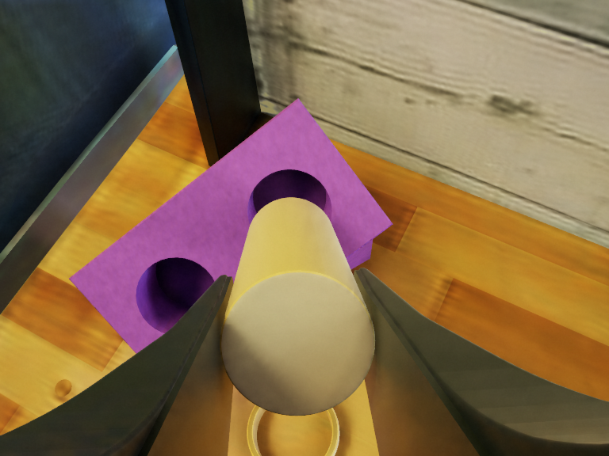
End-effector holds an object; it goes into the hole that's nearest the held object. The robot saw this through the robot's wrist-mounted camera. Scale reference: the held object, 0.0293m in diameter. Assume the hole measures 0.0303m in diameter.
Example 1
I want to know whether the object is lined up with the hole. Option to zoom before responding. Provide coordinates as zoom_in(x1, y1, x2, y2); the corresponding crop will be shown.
zoom_in(170, 80, 410, 320)
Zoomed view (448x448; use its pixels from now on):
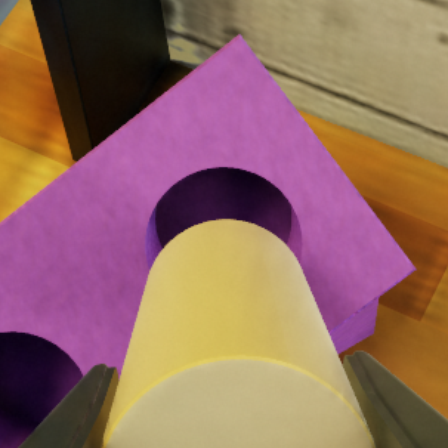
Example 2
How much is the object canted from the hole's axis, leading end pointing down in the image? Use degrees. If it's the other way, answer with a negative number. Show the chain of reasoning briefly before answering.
Leading end at (226, 298)
50 mm back along its center line: (231, 379)
If it were straight, that would be at (227, 381)
The difference has a component of 1.8 px up in the image
At about 7.04 px/mm, that's 1.8 / 7.04 = 0.3 mm
Its back end leans asin(0.3 / 50) = 0° that way
Final answer: 0
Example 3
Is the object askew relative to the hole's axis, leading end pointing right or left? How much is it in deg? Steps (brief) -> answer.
Leading end at (226, 298)
50 mm back along its center line: (231, 379)
If it were straight, that would be at (227, 381)
The difference has a component of 4.0 px right
At about 7.33 px/mm, that's 4.0 / 7.33 = 0.5 mm
Its back end leans asin(0.5 / 50) = 1° that way, so its leading end points left
Final answer: left, 1°
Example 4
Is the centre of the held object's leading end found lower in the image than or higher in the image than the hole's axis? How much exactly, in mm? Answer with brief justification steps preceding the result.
Leading end at (226, 298), hole at (223, 245)
Gap along the axis ≈ 14.6 mm
Pushed straight in, it lands at (226, 282)
Its miss has a component of 36.4 px down in the image
Scale that way ≈ 5.08 px/mm
Offset = 36.4 / 5.08 = 7.2 mm
Final answer: lower, 7.2 mm
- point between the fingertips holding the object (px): (223, 381)
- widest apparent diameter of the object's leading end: 162 px
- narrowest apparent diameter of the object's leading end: 157 px
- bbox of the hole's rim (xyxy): [145, 167, 302, 321]
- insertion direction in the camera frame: [-0.03, -0.20, 0.98]
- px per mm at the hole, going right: 5.2
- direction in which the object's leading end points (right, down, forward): [-0.04, -0.20, 0.98]
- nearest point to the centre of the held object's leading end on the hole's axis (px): (223, 259)
